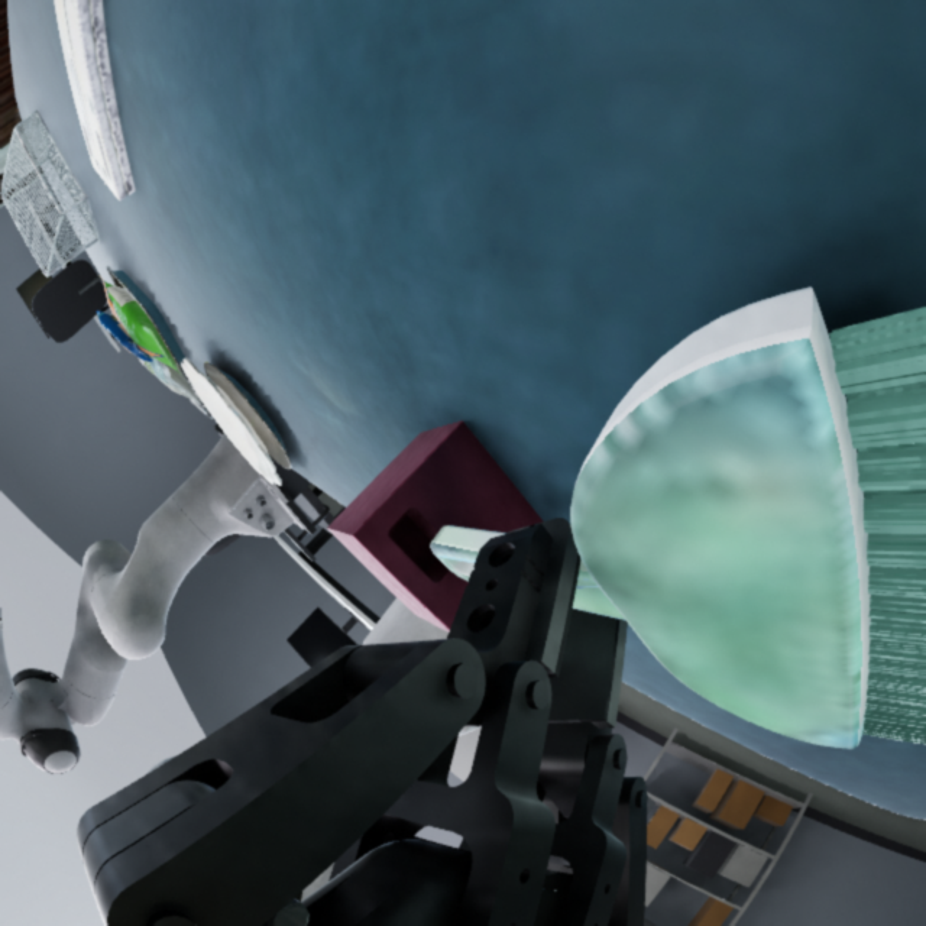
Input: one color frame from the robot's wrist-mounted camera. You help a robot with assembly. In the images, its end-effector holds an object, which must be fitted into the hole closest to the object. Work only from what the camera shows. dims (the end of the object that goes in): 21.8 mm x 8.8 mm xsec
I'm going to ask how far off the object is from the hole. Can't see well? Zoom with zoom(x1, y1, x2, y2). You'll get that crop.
zoom(300, 330, 680, 710)
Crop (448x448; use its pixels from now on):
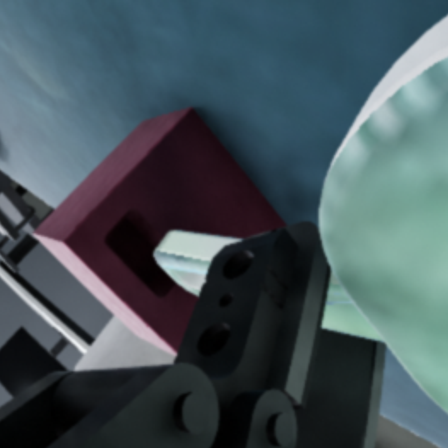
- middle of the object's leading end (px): (174, 262)
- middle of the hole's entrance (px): (147, 254)
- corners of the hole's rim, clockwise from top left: (133, 205), (189, 267), (161, 300), (101, 239)
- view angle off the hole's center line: 25.5°
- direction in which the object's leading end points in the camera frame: [-0.59, 0.03, 0.81]
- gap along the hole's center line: 0.52 cm
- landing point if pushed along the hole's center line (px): (166, 260)
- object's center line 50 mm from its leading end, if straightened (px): (282, 284)
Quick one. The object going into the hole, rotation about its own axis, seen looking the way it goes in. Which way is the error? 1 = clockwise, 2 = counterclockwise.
2
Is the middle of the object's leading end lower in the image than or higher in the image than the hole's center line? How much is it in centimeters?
lower, 0.06 cm
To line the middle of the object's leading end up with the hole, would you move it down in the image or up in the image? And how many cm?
up, 0.06 cm
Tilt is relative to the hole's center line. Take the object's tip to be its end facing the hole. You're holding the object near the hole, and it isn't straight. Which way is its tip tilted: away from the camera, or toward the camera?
toward
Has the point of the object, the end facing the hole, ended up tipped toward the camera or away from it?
Toward the camera
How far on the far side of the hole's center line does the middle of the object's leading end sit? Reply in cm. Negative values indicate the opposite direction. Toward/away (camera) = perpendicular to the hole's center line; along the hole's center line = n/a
0.65
